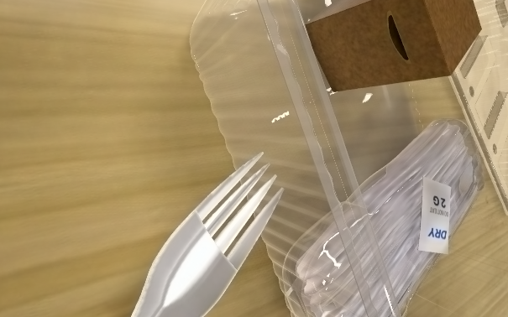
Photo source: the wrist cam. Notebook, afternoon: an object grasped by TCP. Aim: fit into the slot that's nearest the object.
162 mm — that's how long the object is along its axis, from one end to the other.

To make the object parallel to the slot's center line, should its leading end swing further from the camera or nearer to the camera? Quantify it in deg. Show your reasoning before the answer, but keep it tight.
If it were straight, the object would be seen about 60° from end-on
It's seen about 54° from end-on
Its rear end leans 60 - 54 = 6° nearer to the camera, so its leading end points further from the camera
=> Nearer, 6 deg
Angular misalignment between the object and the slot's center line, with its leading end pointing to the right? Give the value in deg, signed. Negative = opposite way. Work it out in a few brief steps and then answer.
Leading end at (273, 169)
50 mm back along its center line: (183, 280)
If it were straight, that would be at (173, 275)
The difference has a component of 10.3 px to the right
At about 3.55 px/mm, that's 10.3 / 3.55 = 2.9 mm
Its rear end leans asin(2.9 / 50) = 3° that way, so its leading end points to the left
=> -3
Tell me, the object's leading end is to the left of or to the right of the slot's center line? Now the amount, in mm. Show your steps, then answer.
Leading end at (273, 169), slot at (396, 38)
Gap along the axis ≈ 112.6 mm
Pushed straight in, it lands at (397, 38)
Its miss has a component of 0.1 px to the right
Scale that way ≈ 1.89 px/mm
Offset = 0.1 / 1.89 = 0.1 mm
=> Right, 0.1 mm
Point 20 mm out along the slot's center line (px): (380, 55)
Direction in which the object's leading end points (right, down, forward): [0.59, -0.53, 0.61]
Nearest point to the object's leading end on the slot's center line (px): (272, 169)
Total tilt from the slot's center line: 7 deg
